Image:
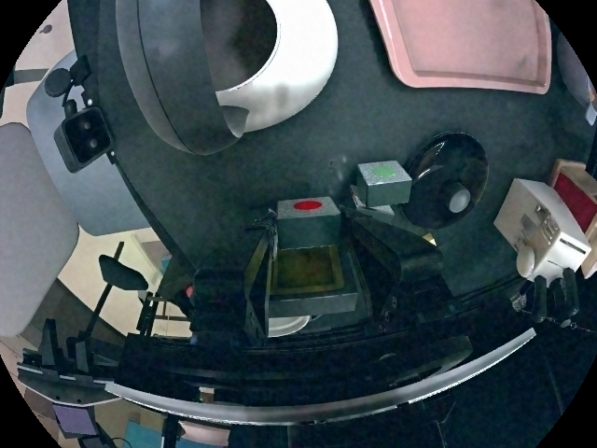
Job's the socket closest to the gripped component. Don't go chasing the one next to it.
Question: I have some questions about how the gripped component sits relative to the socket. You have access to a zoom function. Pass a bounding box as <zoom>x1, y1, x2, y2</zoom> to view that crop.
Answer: <zoom>230, 190, 360, 320</zoom>
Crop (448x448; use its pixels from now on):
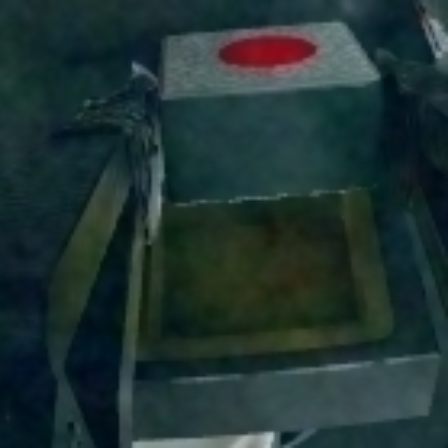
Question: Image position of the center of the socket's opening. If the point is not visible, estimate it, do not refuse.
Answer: (253, 251)
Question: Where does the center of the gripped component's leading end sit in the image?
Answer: (267, 160)
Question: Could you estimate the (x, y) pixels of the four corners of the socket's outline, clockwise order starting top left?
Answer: (154, 190), (343, 173), (372, 321), (147, 341)
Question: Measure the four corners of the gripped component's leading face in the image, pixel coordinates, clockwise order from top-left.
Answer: (170, 133), (346, 120), (387, 192), (167, 210)
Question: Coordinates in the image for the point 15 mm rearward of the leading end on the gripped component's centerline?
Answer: (264, 86)
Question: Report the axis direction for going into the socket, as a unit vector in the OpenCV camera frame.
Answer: [0.09, 0.77, 0.63]
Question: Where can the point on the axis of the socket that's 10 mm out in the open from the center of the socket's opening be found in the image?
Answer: (249, 216)
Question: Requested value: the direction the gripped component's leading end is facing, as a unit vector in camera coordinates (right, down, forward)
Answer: [0.06, 0.94, 0.34]
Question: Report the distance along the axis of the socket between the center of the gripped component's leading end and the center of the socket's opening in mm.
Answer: 13.5 mm
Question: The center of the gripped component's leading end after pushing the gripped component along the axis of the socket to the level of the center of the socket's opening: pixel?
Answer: (272, 208)
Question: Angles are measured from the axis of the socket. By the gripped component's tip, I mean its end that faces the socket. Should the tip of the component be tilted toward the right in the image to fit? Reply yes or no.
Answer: yes
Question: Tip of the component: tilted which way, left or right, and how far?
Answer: 2.7° to the left
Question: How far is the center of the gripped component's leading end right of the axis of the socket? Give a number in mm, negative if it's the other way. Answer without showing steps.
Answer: 4.5
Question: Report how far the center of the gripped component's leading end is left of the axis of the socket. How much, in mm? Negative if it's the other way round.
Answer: -4.5
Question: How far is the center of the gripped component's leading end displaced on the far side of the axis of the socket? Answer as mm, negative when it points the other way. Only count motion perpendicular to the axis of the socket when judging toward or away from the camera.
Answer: 11.1
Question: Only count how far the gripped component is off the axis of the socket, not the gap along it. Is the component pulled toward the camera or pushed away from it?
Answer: pushed
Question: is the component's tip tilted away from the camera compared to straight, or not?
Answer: no
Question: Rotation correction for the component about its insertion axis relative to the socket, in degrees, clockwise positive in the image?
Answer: +2.9
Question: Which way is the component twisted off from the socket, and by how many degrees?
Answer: Counterclockwise, 2.9°
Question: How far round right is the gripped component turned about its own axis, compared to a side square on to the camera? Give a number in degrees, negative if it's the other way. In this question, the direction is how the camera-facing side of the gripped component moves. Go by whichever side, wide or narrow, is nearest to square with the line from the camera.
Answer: 4.8
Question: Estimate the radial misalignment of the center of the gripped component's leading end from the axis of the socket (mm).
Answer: 12.0
